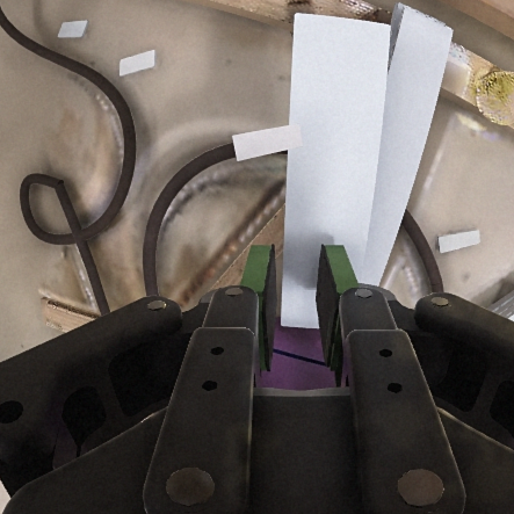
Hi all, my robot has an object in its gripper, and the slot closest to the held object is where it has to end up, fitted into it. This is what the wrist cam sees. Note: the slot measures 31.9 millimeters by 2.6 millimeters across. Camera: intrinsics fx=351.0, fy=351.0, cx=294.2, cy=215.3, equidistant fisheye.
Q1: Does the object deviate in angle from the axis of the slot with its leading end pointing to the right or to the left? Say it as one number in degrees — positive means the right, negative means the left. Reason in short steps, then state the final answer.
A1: Leading end at (316, 328)
50 mm back along its center line: (325, 218)
If it were straight, that would be at (356, 221)
The difference has a component of 29.0 px to the left
At about 2.61 px/mm, that's 29.0 / 2.61 = 11.1 mm
Its rear end leans asin(11.1 / 50) = 13° that way, so its leading end points to the right
Answer: 13

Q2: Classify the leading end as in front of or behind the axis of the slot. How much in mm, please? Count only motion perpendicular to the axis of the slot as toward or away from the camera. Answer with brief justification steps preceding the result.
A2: Leading end at (316, 328), slot at (308, 359)
Gap along the axis ≈ 7.6 mm
Pushed straight in, it lands at (310, 341)
Its miss has a component of 17.8 px away from the viewer
Scale that way ≈ 1.26 px/mm
Offset = 17.8 / 1.26 = 14.1 mm
Answer: 14.1 mm behind

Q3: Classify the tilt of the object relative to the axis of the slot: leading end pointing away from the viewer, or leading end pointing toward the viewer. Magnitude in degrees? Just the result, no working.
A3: 8 degrees away
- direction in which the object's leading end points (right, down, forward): [-0.05, 0.95, 0.31]
